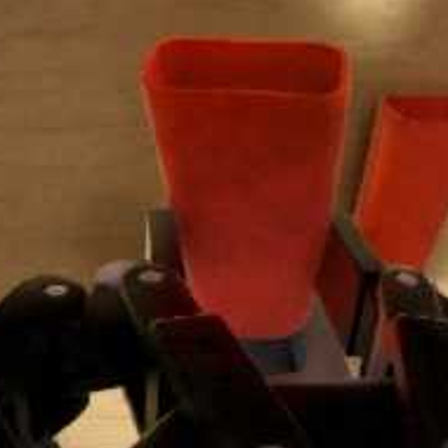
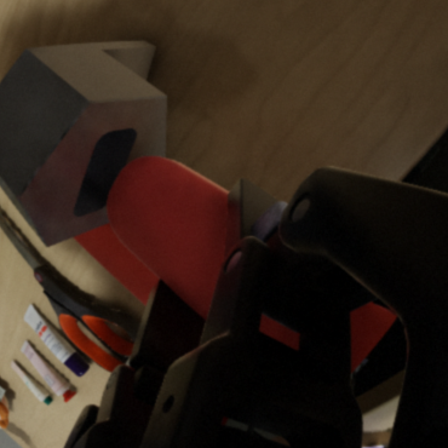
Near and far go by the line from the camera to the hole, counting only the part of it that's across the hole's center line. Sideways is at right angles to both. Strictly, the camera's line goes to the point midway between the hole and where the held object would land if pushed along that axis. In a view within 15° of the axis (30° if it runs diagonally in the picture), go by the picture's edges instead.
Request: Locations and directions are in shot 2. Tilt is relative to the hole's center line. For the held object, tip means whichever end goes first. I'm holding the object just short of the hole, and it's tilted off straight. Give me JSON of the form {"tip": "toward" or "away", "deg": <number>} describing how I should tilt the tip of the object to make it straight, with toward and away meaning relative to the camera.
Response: {"tip": "toward", "deg": 3}
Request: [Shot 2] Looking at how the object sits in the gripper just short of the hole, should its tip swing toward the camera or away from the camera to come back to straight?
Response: Its tip should swing 3° toward the camera.
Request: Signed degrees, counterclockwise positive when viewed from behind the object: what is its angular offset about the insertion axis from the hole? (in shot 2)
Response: -20
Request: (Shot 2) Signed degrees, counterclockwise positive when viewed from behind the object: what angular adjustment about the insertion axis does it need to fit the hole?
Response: +20
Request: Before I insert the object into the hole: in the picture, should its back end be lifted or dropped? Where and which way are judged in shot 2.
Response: Dropped
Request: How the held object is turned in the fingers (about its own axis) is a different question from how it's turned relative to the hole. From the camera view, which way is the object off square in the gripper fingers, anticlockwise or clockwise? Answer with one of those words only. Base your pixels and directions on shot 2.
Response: clockwise
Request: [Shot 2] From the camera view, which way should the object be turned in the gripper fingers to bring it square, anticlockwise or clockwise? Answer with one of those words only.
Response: anticlockwise
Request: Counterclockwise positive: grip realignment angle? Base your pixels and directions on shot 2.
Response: +11°
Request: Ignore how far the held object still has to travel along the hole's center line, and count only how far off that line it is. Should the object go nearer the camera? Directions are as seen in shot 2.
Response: Yes
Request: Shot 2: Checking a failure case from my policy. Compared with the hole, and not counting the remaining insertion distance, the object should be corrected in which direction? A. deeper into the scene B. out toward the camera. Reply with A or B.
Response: B
